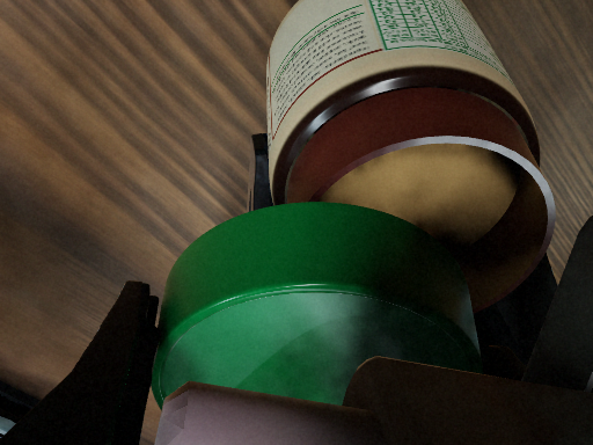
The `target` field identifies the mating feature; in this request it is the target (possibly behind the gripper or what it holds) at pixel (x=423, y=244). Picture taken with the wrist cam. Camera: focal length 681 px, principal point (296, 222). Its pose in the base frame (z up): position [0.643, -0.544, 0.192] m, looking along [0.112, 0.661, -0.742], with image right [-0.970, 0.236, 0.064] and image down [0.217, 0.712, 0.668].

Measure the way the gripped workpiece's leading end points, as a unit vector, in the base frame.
[-0.08, 0.00, -1.00]
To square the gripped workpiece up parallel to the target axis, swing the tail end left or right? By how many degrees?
Right, 5°
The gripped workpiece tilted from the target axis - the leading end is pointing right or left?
Right
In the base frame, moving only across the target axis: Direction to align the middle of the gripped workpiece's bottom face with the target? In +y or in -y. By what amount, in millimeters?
-y, 5 mm
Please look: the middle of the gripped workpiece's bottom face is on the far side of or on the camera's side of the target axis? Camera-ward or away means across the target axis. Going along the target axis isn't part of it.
Far side
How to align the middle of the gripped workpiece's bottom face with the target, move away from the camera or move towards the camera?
Towards
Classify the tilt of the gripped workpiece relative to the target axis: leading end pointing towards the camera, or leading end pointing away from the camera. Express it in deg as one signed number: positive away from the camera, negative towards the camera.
0
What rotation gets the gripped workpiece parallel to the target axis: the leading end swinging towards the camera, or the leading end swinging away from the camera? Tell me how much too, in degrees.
0°
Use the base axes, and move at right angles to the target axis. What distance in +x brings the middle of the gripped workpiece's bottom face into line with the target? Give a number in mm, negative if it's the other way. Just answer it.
-27
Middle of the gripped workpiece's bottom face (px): (315, 314)
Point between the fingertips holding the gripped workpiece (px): (316, 337)
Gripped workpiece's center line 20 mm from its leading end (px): (315, 392)
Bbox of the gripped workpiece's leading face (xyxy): [164, 201, 468, 397]
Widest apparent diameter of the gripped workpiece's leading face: 305 px
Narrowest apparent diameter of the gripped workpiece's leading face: 196 px
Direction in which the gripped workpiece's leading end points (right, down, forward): [0.02, -0.69, 0.73]
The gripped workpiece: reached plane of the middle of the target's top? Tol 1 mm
No
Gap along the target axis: 10 mm
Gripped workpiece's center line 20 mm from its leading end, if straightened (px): (323, 391)
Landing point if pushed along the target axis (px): (312, 282)
